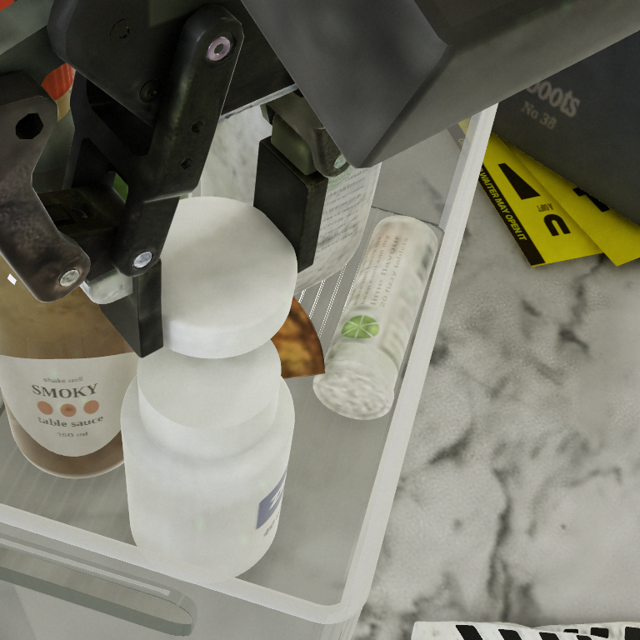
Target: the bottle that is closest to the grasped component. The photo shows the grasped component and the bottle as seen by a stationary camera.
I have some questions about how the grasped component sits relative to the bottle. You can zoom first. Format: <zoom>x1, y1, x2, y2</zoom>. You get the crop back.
<zoom>0, 140, 380, 520</zoom>
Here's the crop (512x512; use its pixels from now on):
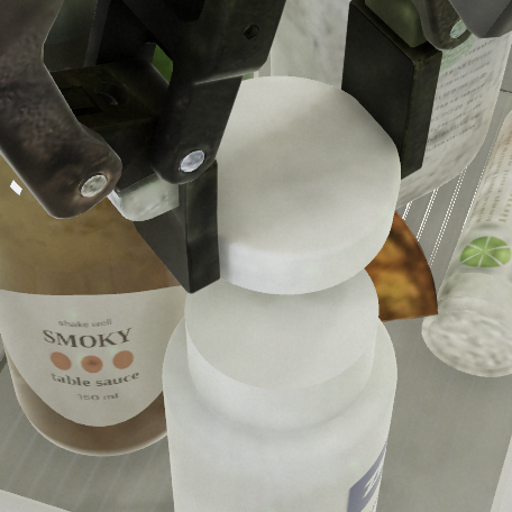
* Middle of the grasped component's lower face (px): (282, 200)
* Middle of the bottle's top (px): (282, 306)
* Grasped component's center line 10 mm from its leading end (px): (285, 171)
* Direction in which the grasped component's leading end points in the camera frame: [-0.15, 0.56, 0.82]
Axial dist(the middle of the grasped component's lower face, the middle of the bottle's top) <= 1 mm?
No
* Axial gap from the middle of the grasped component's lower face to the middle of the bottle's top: 14 mm
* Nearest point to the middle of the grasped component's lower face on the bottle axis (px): (283, 266)
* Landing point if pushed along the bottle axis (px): (281, 241)
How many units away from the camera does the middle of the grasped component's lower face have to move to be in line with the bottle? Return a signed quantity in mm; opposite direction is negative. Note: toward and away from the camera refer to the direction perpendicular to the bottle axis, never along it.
-17
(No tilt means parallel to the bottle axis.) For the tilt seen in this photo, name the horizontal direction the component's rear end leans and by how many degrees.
Right, 3°
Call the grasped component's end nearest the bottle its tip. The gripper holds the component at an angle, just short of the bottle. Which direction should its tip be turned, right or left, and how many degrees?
Right, 3 degrees
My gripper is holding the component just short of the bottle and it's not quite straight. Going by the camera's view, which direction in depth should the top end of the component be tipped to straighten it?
Away from the camera
